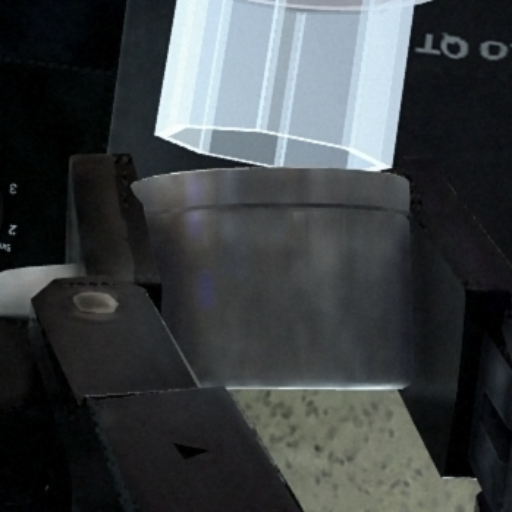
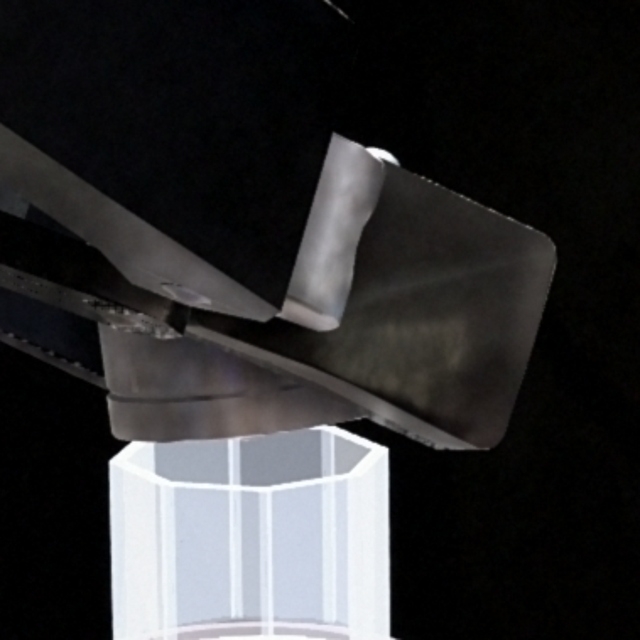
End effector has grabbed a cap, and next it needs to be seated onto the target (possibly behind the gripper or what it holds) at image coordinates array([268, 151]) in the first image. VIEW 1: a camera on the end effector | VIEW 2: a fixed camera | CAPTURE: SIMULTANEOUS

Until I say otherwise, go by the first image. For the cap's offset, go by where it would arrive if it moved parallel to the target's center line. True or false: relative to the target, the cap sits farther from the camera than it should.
True

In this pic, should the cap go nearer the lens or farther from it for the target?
Nearer

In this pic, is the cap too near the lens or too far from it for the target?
Too far

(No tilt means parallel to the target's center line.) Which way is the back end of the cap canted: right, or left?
It's canted right.
